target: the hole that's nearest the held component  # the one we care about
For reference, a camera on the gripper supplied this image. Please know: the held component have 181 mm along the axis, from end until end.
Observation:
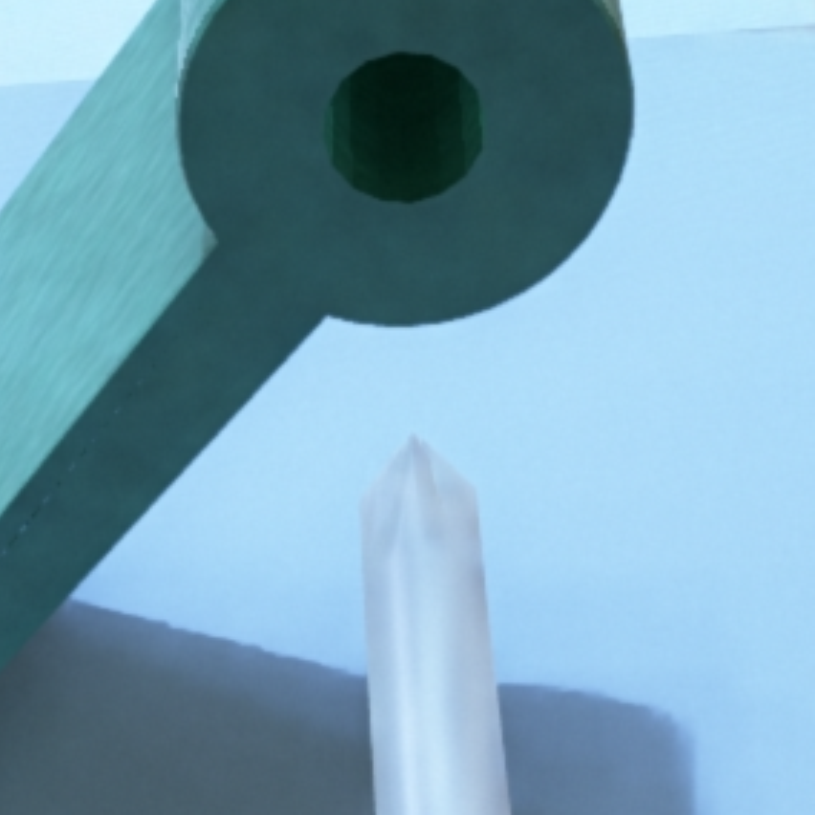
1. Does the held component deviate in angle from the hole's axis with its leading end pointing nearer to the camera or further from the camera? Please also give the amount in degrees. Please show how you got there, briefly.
If it were straight, the held component would be seen about 32° from end-on
It's seen about 29° from end-on
Its back end leans 32 - 29 = 3° nearer to the camera, so its leading end points further from the camera
Answer: Further, 3 degrees
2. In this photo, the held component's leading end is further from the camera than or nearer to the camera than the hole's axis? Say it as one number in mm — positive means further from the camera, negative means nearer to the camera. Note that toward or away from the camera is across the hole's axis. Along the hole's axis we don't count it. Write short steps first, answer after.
Leading end at [413, 440], hole at [404, 128]
Gap along the axis ≈ 22.6 mm
Pushed straight in, it lands at [401, 190]
Its miss has a component of 61.6 px further from the camera
Scale that way ≈ 19.14 px/mm
Offset = 61.6 / 19.14 = 3.2 mm
Answer: 3.2
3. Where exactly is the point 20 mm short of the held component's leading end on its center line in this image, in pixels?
[432, 699]
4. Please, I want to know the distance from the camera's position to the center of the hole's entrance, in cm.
16.6 cm
